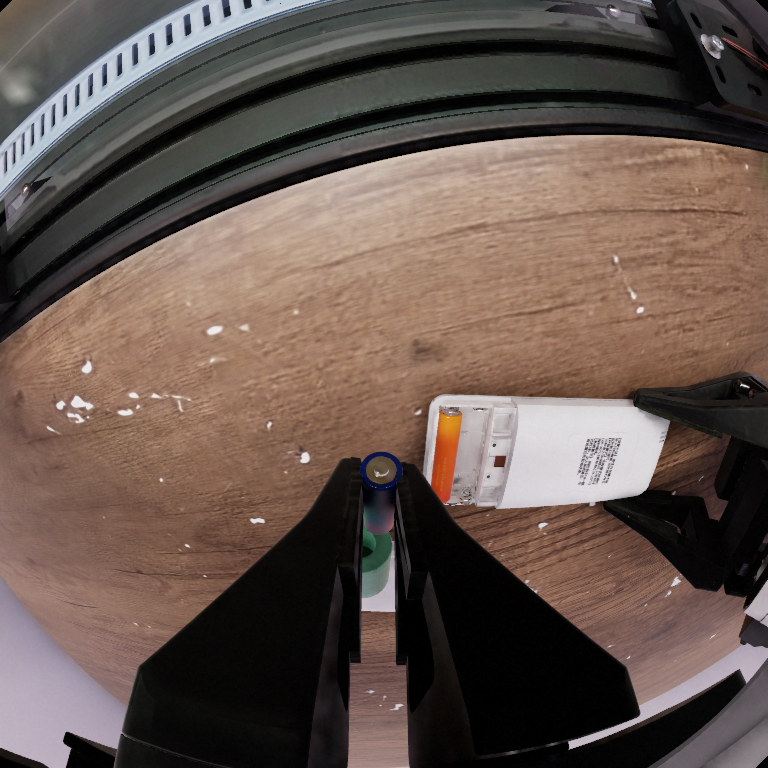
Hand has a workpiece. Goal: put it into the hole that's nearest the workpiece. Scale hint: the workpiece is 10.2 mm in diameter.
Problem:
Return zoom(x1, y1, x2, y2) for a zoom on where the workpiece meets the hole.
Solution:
zoom(320, 440, 470, 590)
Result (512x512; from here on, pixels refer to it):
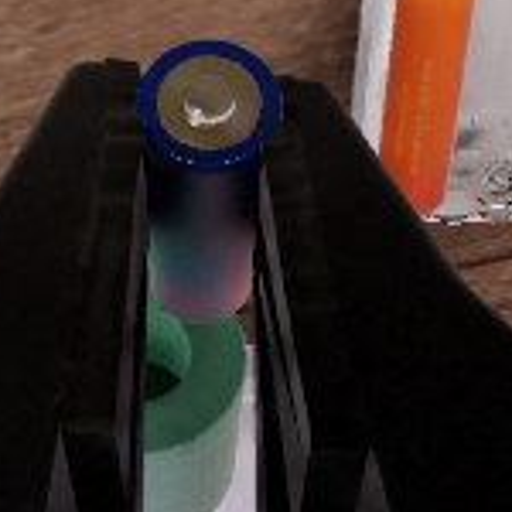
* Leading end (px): (200, 277)
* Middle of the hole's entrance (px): (135, 352)
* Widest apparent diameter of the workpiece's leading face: 102 px
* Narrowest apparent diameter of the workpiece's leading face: 95 px
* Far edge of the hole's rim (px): (134, 303)
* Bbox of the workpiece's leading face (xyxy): [149, 230, 252, 325]
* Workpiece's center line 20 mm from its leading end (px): (204, 212)
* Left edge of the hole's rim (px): (80, 352)
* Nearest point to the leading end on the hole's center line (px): (132, 313)
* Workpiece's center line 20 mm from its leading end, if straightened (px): (203, 177)
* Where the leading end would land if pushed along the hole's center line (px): (200, 318)
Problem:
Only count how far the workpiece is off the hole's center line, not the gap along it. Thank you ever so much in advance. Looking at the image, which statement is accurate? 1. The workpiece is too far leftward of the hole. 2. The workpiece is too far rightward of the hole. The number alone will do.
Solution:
2
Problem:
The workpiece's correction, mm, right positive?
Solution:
-6.9 mm
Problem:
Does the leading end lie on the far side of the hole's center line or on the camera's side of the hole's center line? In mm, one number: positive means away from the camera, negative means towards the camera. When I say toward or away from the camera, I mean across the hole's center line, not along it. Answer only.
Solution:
3.8
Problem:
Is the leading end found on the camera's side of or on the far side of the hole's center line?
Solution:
Far side
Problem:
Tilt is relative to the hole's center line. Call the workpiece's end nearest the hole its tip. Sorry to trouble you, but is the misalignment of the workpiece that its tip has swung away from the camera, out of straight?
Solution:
Yes
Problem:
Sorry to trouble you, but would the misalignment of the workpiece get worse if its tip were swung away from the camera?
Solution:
Yes
